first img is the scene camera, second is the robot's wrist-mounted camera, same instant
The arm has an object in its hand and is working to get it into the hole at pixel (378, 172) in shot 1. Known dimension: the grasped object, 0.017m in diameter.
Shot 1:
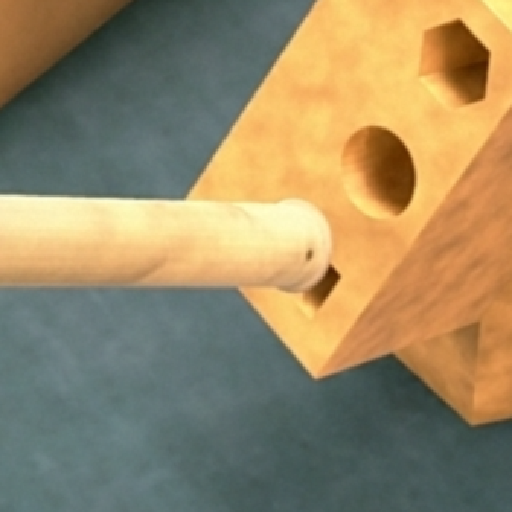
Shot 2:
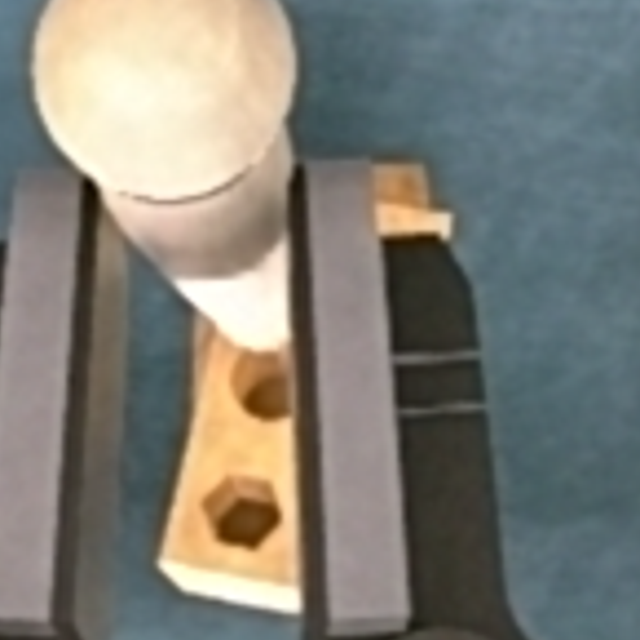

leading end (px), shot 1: (293, 246)
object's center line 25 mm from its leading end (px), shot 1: (213, 244)
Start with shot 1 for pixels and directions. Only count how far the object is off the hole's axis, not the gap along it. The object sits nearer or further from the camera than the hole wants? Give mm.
Further, 6.2 mm.
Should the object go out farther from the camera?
No
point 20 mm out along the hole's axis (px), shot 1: (310, 192)
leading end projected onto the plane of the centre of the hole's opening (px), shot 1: (366, 223)
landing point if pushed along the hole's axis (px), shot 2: (263, 333)
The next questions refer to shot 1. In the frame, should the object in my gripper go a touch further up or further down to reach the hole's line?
up
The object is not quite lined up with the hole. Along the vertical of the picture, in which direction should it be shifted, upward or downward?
Upward
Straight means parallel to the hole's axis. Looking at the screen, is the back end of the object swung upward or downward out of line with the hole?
upward
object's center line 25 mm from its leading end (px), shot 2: (253, 297)
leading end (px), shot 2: (257, 305)
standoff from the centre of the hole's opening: 21.6 mm
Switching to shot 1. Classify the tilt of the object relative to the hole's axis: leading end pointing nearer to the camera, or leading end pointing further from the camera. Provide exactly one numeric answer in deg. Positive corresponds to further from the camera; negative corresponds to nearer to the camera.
8.5
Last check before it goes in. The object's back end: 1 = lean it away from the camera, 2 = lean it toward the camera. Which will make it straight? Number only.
1
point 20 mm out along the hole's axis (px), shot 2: (267, 357)
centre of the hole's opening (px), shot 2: (272, 380)
